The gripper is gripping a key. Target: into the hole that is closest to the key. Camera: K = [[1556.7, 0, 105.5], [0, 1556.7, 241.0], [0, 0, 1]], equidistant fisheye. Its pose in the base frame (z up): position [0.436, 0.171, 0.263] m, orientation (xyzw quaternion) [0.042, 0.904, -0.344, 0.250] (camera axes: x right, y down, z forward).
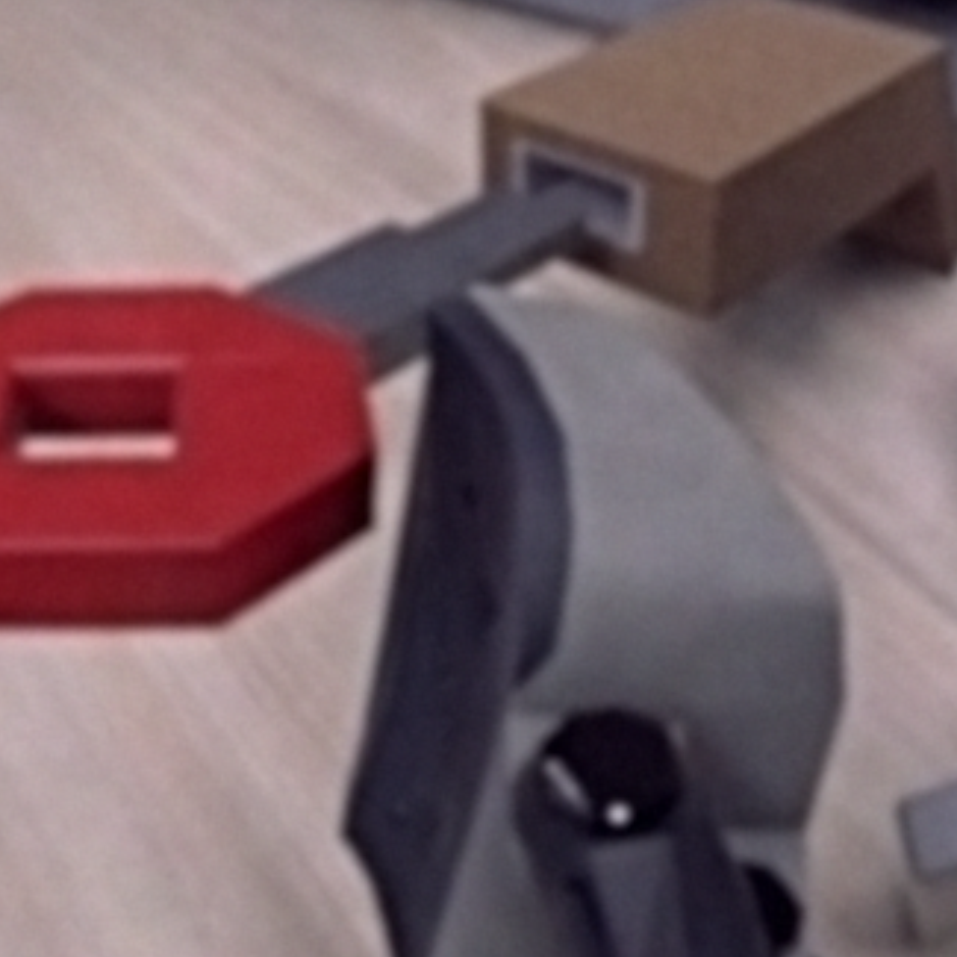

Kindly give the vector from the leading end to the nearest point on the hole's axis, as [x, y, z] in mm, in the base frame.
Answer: [0.3, -0.2, -0.1]
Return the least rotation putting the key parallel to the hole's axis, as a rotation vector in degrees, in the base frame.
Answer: [-1, 5, -5]
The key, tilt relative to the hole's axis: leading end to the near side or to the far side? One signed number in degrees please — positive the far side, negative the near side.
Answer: 8
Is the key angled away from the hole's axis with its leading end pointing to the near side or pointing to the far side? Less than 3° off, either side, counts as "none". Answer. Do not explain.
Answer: Far side
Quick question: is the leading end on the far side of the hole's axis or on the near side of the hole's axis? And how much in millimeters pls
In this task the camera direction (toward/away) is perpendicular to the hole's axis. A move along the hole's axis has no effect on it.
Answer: Near side, 0.4 mm
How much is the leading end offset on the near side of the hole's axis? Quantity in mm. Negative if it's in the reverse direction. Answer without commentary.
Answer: 0.4
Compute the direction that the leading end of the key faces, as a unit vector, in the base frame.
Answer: [-0.47, -0.68, -0.56]
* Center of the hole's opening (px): (575, 194)
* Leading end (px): (551, 208)
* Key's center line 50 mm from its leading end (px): (236, 374)
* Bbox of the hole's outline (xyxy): [521, 146, 634, 245]
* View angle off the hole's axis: 45°
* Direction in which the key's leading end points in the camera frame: [0.74, -0.30, 0.59]
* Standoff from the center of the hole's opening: 4.9 mm
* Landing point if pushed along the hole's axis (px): (578, 194)
